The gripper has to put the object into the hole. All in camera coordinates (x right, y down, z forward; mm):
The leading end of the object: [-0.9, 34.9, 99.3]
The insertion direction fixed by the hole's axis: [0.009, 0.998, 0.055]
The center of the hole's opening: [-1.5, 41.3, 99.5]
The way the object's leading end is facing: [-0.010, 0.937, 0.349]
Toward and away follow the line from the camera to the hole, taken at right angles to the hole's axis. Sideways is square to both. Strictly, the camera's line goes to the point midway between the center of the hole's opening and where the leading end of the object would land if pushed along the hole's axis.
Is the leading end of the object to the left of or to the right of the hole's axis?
right

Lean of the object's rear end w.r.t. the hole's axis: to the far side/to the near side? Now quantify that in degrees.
near side, 17°

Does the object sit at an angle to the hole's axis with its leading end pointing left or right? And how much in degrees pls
left, 1°
